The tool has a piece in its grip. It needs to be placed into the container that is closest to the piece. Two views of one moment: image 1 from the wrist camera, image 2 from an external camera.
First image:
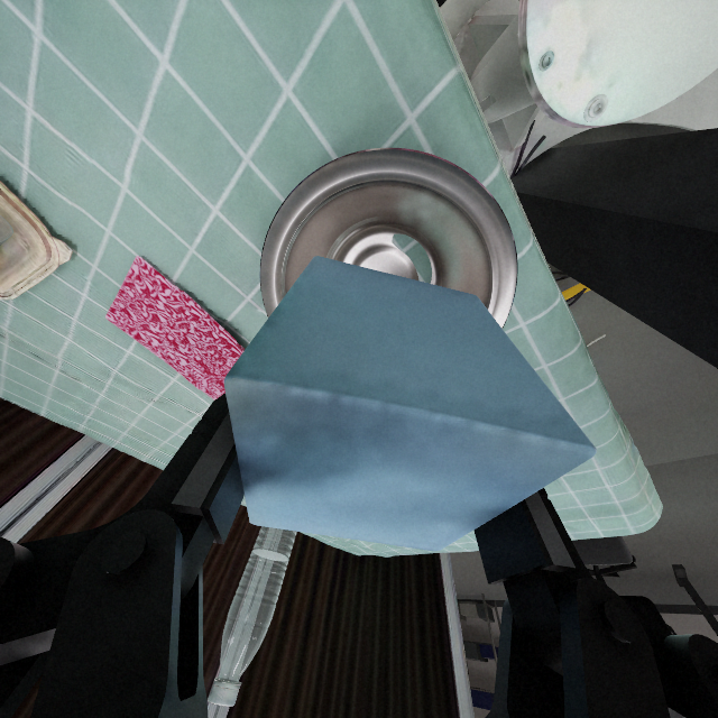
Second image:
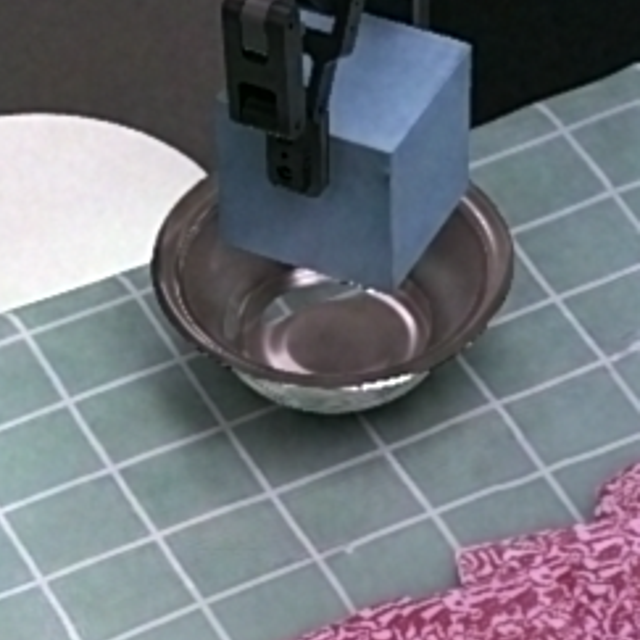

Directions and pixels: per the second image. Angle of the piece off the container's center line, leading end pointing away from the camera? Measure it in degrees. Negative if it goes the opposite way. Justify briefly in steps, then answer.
If it were straight, the piece would be seen about 46° from end-on
It's seen about 49° from end-on
Its back end leans 49 - 46 = 3° farther from the camera, so its leading end points closer to the camera
Answer: -3

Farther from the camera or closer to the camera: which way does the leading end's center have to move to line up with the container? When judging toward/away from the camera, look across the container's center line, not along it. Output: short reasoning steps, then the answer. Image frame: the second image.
The second image: leading end at (345,214), container at (331,260)
The first image: leading end at (376,346), container at (380,311)
Let g be the gap along the axis, d the offset away from the second image's camera, and s the offset to the right in the second image
s ≈ 5.3 mm
In the second image it looks 17.0 mm out along the axis: 0.71 g + 0.7 d = 17.0
In the first image it looks -0.5 mm across the axis (right is positive): 0.96 d + 0.28 s = -0.5
Solving: g = 26.0 mm, d = -2.1 mm
Answer: Farther

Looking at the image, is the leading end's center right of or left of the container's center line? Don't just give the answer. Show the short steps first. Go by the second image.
Leading end at (345,214), container at (331,260)
Gap along the axis ≈ 25.8 mm
Pushed straight in, it lands at (345,264)
Its miss has a component of 14.2 px right
Scale that way ≈ 2.68 px/mm
Offset = 14.2 / 2.68 = 5.3 mm
Answer: Right
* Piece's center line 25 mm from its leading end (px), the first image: (375,382)
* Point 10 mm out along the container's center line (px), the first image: (379,320)
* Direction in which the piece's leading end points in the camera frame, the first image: [0.06, -0.62, 0.78]
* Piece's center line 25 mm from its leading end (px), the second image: (345,163)
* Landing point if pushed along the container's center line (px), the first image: (378,320)
